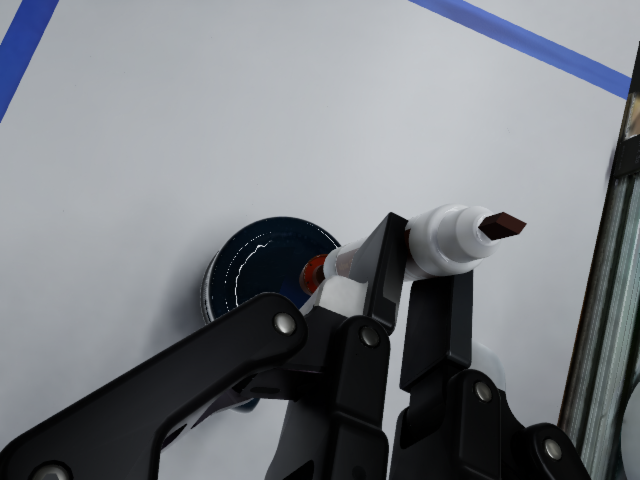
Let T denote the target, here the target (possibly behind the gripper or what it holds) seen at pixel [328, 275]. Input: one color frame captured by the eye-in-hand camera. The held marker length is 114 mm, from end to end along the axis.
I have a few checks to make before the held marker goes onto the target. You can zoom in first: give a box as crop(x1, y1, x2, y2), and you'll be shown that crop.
crop(290, 210, 390, 310)
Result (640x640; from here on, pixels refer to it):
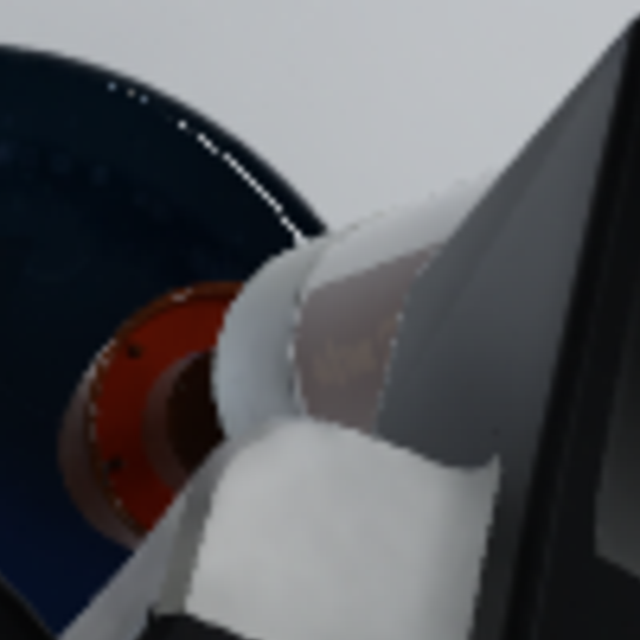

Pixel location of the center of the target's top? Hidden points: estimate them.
(244, 417)

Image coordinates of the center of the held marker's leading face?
(350, 379)

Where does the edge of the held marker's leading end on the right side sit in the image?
(485, 382)

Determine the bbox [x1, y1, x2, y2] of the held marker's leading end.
[212, 237, 485, 522]

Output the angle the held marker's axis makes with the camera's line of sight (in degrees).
18

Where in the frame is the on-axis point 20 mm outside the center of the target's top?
(318, 390)

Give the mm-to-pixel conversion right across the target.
15.1

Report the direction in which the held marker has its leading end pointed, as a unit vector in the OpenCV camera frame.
[-0.26, 0.13, 0.96]

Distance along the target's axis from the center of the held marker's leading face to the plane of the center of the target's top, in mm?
Can't tell exactly from nearly end-on: about 0 to 15 mm. A side view would settle it.

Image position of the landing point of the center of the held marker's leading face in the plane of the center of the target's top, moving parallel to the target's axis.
(310, 394)

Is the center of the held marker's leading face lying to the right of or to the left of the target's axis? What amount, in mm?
4.4 mm right

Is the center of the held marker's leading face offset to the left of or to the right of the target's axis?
Right

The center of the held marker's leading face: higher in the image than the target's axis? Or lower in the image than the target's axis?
Higher

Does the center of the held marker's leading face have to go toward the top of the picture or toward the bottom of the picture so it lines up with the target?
Down
